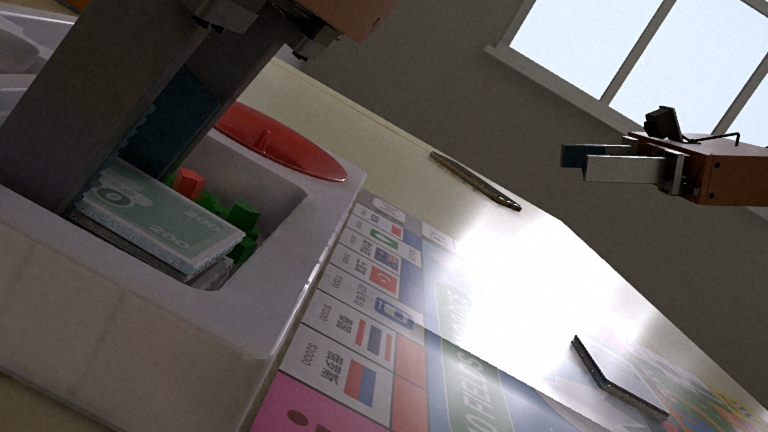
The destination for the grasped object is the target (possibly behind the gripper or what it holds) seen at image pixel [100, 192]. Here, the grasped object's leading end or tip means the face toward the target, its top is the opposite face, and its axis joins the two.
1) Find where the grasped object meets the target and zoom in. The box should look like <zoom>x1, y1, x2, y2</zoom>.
<zoom>0, 40, 360, 400</zoom>
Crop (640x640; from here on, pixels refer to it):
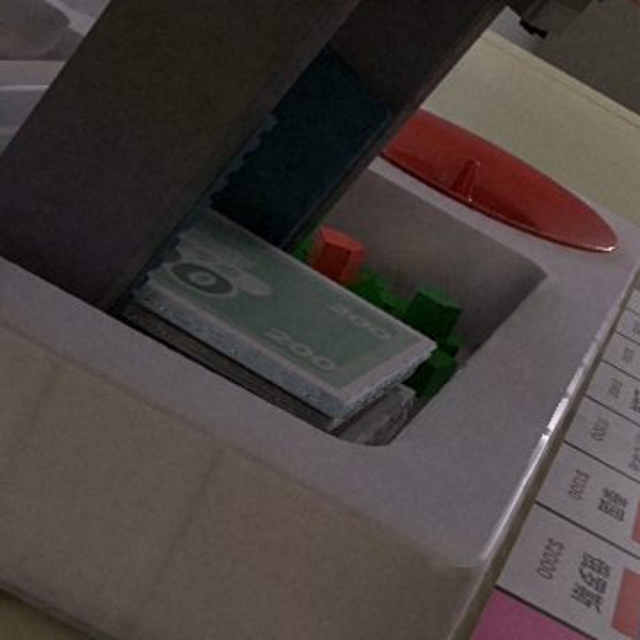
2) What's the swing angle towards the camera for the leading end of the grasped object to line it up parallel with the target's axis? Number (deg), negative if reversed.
1
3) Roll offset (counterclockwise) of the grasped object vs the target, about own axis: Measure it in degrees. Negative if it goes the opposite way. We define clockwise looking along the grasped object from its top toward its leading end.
-1
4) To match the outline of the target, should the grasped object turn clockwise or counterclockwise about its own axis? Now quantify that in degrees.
1 deg counterclockwise
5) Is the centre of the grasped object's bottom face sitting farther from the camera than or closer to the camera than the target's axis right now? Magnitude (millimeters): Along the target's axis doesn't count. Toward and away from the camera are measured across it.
3.4 mm closer
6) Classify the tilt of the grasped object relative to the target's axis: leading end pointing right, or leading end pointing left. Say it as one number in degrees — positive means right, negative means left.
0
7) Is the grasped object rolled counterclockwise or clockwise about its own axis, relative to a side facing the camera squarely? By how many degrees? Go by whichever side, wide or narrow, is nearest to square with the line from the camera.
25 deg clockwise
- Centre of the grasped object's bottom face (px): [184, 264]
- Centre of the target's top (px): [179, 271]
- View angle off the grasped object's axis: 67 deg
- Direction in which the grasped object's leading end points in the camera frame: [-0.50, 0.84, 0.23]
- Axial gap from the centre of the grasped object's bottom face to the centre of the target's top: 2.9 mm
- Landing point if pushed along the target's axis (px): [178, 279]
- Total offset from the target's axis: 3.4 mm
